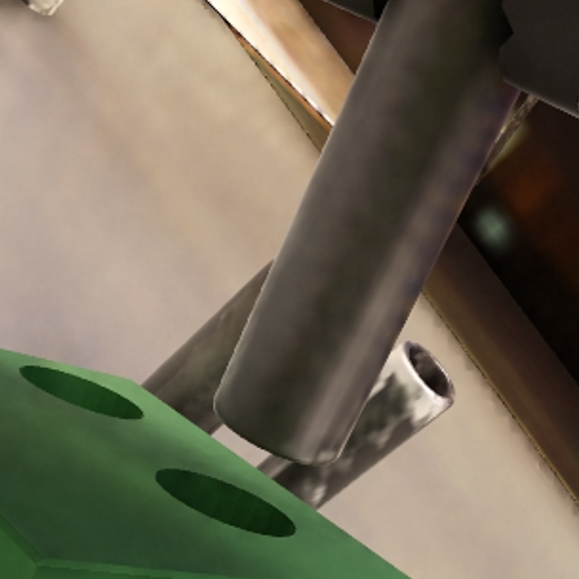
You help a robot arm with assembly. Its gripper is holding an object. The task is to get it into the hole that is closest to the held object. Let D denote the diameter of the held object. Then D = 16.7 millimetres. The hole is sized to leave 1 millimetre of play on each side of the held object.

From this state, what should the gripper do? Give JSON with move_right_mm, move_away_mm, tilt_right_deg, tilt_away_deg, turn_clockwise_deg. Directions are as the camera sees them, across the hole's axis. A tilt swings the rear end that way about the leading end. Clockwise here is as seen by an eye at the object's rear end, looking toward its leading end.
{"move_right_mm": -2.2, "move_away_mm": -0.6, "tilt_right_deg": -2, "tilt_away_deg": 8, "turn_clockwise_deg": 0}
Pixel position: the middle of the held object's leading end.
[274, 432]
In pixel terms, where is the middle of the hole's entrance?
[226, 501]
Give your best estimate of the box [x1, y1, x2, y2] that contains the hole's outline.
[154, 468, 296, 537]
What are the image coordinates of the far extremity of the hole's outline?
[233, 485]
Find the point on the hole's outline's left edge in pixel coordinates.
[155, 472]
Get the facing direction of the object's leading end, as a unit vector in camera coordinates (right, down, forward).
[-0.40, 0.82, 0.41]
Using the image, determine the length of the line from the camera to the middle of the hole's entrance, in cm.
14.9 cm
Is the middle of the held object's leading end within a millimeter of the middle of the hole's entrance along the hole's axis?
no
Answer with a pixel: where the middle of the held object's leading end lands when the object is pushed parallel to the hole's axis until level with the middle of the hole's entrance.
[242, 507]
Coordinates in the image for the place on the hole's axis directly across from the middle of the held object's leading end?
[257, 426]
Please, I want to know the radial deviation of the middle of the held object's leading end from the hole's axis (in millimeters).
2.2 mm
